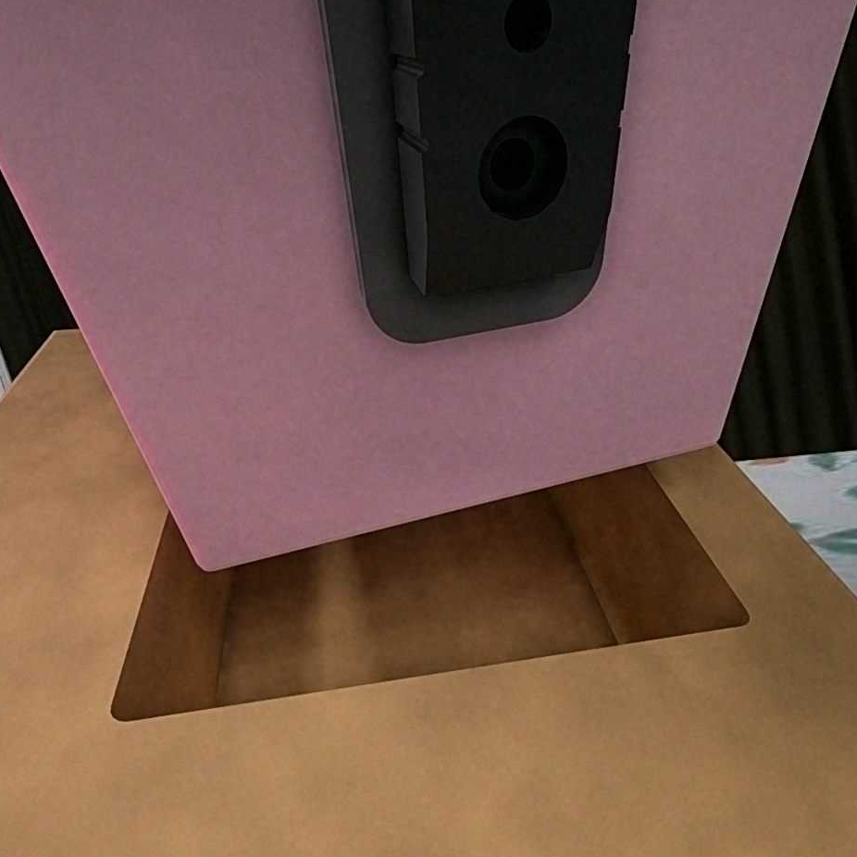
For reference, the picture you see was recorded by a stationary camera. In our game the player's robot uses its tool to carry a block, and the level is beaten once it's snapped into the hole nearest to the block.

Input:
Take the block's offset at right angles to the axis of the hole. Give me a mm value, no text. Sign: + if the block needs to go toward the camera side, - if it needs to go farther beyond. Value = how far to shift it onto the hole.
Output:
17

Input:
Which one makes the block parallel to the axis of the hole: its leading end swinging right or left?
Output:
Left

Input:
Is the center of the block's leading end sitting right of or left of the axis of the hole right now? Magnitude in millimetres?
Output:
Right, 1 mm

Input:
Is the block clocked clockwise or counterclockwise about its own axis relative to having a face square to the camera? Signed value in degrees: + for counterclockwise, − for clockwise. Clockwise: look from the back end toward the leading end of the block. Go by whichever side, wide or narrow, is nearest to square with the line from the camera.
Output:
11

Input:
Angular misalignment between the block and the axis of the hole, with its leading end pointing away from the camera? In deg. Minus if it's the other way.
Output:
0

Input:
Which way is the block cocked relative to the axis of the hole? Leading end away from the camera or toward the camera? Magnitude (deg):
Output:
0°

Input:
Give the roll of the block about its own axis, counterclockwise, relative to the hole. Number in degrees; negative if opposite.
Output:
6

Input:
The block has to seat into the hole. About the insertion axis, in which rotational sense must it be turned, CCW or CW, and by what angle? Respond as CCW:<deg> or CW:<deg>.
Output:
CW:6

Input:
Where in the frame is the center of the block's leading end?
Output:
(417, 375)

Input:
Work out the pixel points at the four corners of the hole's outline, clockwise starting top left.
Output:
(210, 366), (559, 342), (768, 635), (106, 721)

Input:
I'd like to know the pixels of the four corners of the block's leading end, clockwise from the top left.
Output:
(219, 325), (527, 271), (731, 454), (200, 578)

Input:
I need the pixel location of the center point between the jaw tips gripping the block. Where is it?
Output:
(396, 210)

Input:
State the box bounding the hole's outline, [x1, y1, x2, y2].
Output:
[106, 342, 768, 721]

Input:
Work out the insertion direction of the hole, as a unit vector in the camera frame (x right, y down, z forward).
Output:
[0.00, 0.78, 0.62]

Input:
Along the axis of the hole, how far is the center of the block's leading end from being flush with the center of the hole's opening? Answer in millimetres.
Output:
6 mm

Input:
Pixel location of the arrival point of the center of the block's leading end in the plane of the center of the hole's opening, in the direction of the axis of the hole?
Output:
(417, 404)
